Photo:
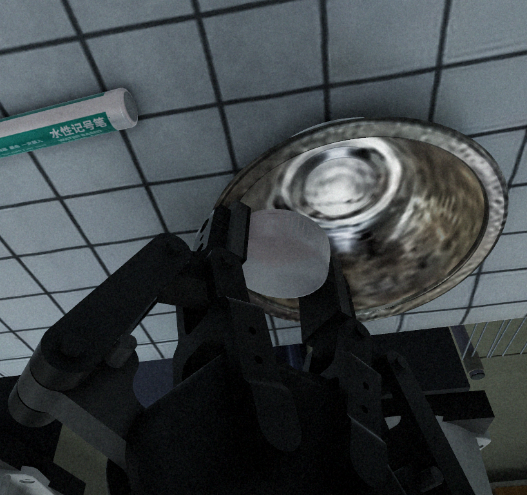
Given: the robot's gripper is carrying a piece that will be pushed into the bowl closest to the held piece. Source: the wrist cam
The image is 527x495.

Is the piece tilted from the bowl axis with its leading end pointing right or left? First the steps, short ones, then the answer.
Leading end at (281, 243)
10 mm back along its center line: (277, 261)
If it were straight, that would be at (282, 261)
The difference has a component of 5.2 px left
At about 2.45 px/mm, that's 5.2 / 2.45 = 2.1 mm
Its back end leans asin(2.1 / 10) = 12° that way, so its leading end points right
So: right
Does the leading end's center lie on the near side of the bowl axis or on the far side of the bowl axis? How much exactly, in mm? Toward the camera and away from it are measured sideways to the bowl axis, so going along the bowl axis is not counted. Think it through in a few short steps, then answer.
Leading end at (281, 243), bowl at (350, 248)
Gap along the axis ≈ 10.0 mm
Pushed straight in, it lands at (279, 226)
Its miss has a component of 32.6 px to the near side
Scale that way ≈ 1.5 px/mm
Offset = 32.6 / 1.5 = 21.7 mm
So: 21.7 mm to the near side
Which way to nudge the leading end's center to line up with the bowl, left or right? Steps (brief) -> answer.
Leading end at (281, 243), bowl at (350, 248)
Gap along the axis ≈ 10.0 mm
Pushed straight in, it lands at (279, 226)
Its miss has a component of 65.9 px left
Scale that way ≈ 2.24 px/mm
Offset = 65.9 / 2.24 = 29.4 mm
So: right
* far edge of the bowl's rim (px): (355, 318)
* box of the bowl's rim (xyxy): [219, 138, 488, 319]
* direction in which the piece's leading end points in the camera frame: [0.18, -0.75, 0.64]
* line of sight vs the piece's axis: 49 degrees
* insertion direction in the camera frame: [-0.03, -0.74, 0.67]
